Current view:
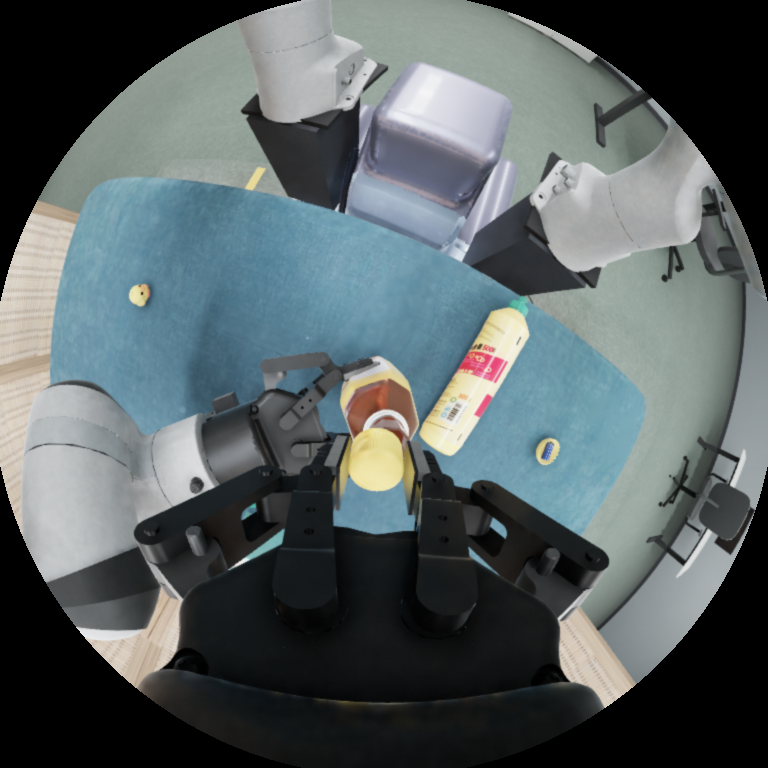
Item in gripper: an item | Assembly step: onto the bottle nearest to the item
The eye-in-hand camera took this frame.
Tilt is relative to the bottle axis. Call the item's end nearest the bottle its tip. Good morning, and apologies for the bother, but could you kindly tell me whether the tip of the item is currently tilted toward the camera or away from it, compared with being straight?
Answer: Toward
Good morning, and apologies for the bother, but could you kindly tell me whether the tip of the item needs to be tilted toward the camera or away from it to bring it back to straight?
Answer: Away
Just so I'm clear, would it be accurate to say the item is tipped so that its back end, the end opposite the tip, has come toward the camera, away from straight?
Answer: No
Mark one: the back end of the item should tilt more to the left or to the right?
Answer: right
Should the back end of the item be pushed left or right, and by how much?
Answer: Right, 7°
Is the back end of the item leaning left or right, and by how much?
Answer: Left, 7°
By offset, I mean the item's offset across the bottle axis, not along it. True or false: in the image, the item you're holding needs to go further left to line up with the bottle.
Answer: False
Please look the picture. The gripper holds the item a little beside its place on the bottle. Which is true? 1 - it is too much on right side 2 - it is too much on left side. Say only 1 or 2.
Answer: 2
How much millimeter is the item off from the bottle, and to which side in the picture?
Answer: 7.1 mm to the left
